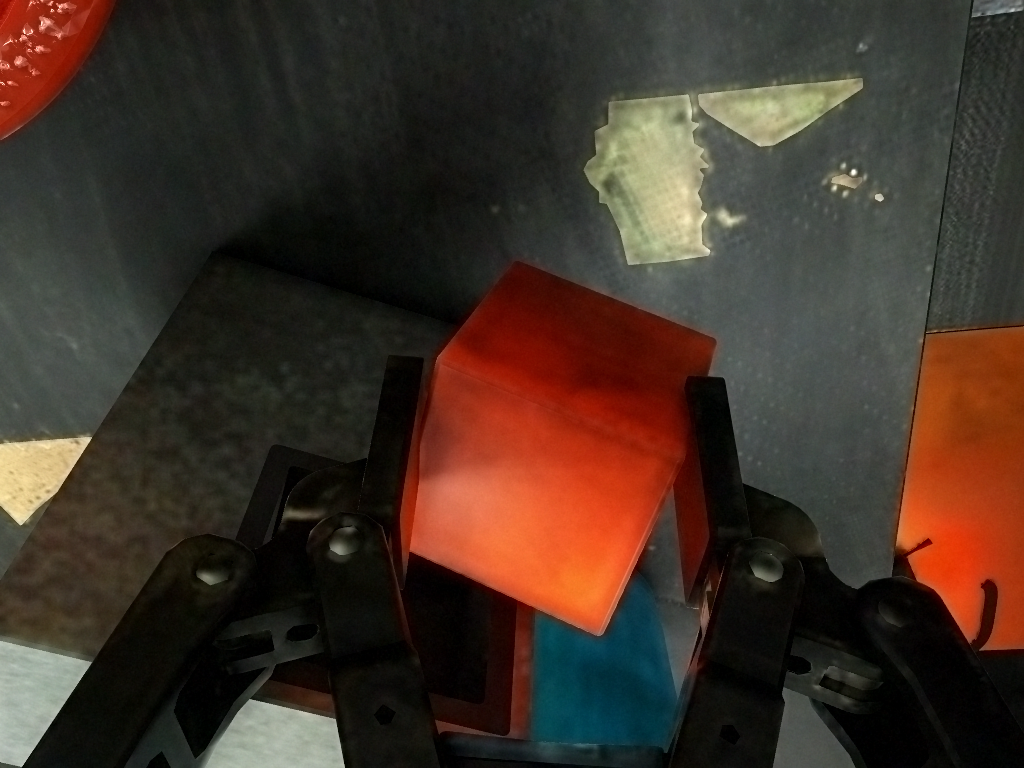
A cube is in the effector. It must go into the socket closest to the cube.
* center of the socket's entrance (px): (379, 575)
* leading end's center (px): (526, 522)
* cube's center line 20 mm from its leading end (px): (551, 454)
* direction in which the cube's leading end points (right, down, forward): [-0.26, 0.79, 0.56]
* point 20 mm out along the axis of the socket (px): (402, 512)
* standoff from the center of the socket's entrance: 15 mm
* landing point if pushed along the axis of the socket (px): (505, 565)
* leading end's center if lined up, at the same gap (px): (396, 528)
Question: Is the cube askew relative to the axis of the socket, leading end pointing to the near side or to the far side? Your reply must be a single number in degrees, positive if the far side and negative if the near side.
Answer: -1.1
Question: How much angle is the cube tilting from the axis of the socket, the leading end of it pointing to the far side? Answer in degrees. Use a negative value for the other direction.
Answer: -1.1
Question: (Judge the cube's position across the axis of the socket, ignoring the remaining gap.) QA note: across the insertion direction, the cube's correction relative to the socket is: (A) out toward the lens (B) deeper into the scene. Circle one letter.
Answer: A
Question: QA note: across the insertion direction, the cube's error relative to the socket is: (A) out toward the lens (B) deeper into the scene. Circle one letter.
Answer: B
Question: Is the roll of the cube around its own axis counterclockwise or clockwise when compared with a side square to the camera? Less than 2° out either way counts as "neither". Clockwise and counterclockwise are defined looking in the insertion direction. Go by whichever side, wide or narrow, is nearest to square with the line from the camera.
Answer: clockwise
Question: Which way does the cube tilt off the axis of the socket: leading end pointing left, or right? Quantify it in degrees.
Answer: 4.0° right
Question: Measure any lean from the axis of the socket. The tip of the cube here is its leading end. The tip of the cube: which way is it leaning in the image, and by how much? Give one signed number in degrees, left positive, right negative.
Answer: -4.0°
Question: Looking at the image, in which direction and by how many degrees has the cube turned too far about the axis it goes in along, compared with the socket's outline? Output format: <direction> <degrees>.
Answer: clockwise 16.2
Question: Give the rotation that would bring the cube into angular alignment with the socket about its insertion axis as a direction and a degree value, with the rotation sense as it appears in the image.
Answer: anticlockwise 16.2 deg
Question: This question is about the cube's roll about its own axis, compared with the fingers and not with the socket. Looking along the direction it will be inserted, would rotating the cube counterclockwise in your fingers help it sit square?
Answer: Yes
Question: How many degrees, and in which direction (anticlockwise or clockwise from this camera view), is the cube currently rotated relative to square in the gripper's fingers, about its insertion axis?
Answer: 16.9°, clockwise
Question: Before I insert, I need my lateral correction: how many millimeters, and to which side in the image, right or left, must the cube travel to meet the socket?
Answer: 25 mm, left
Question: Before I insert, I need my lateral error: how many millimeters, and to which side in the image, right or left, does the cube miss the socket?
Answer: 25 mm, right
